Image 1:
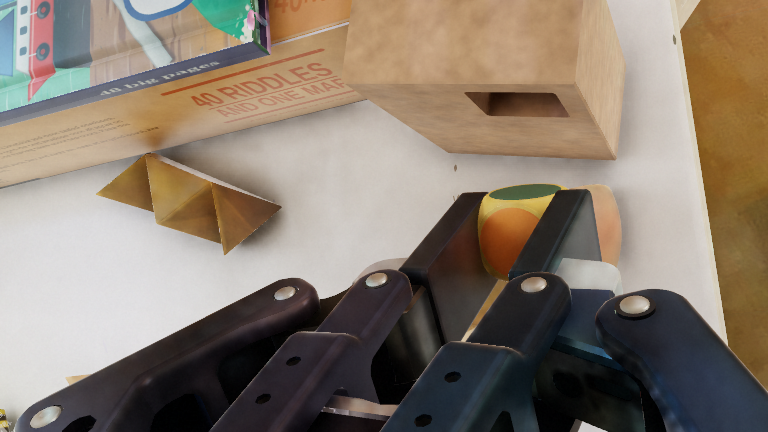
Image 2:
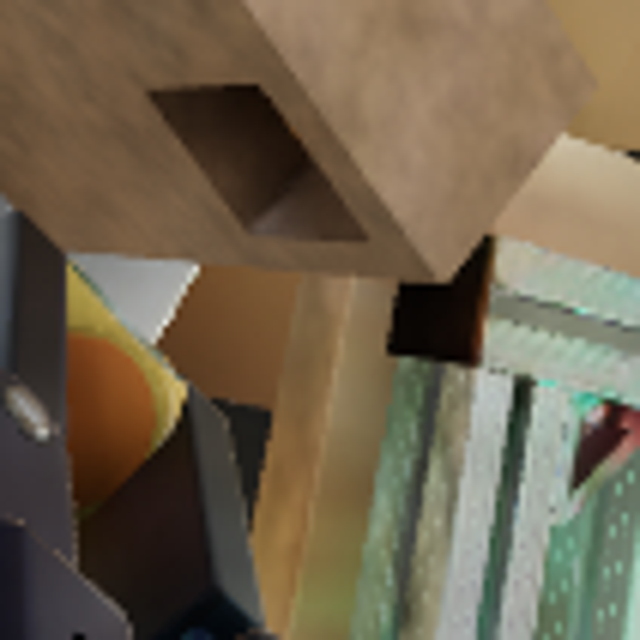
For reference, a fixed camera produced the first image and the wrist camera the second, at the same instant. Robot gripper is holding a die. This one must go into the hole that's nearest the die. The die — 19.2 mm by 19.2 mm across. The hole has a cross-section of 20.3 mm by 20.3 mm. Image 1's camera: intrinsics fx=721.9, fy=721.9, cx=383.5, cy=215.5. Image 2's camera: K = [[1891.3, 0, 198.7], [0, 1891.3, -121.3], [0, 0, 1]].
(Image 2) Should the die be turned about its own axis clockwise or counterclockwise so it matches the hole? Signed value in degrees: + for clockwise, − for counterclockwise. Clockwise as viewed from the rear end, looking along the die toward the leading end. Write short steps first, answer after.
Across its leading end, its midline runs from (56, 248) to (186, 384)
Matched to the hole, that would run from (57, 251) to (183, 381)
So it's rolled about 5° counterclockwise
Final answer: 5

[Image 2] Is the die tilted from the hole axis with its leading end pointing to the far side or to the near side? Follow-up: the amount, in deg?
near side, 23 degrees

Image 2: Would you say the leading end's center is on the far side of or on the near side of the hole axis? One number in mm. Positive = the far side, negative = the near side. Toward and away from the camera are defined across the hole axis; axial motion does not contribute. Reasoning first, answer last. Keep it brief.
Image 2: leading end at (121, 317), hole at (254, 164)
Image 1: leading end at (524, 191), hole at (518, 105)
Let g be the gap along the axis, d the offset away from image 2's camera, and s the offset to the right in image 2
s ≈ 0.1 mm
In image 2 it looks 19.5 mm out along the axis: 0.9 g + 0.44 d = 19.5
In image 1 it looks 3.6 mm across the axis (right is positive): 0.67 d + 0.75 s = 3.6
Solving: g = 19.1 mm, d = 5.3 mm
Final answer: 5.3

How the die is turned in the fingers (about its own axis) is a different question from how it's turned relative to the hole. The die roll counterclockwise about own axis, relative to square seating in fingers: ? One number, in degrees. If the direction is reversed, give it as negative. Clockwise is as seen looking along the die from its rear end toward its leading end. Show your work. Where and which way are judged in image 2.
Across its leading end, its midline runs from (56, 248) to (186, 384)
Square in the fingers, that would run from (55, 248) to (186, 384)
So it's rolled about 1° clockwise
Final answer: -1
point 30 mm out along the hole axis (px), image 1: (503, 235)
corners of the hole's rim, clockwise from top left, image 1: (462, 91), (554, 92), (571, 117), (487, 115)
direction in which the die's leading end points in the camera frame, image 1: [-0.13, -0.97, -0.22]
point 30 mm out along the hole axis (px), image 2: (58, 387)
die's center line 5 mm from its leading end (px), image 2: (84, 354)
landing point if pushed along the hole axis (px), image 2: (240, 182)
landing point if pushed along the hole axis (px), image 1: (533, 110)
